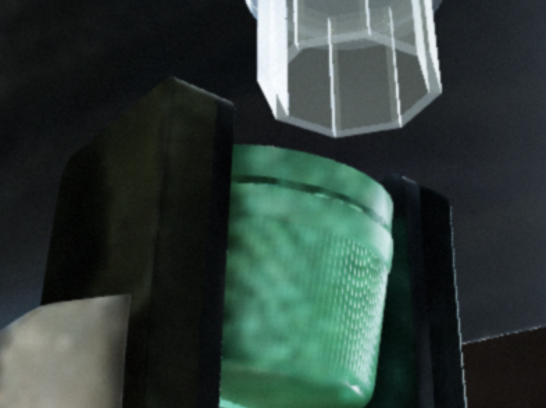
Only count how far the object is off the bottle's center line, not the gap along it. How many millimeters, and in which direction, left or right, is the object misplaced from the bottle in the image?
8.4 mm, left
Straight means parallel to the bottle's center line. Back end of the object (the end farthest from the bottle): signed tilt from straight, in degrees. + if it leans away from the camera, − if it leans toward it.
10°
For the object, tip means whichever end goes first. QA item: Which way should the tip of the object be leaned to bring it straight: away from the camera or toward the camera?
The tip should be leaned 10° away from the camera.
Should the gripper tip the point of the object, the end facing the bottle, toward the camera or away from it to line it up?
Away from it
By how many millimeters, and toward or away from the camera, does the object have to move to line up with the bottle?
2.5 mm toward the camera.
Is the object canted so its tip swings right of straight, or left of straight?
Right
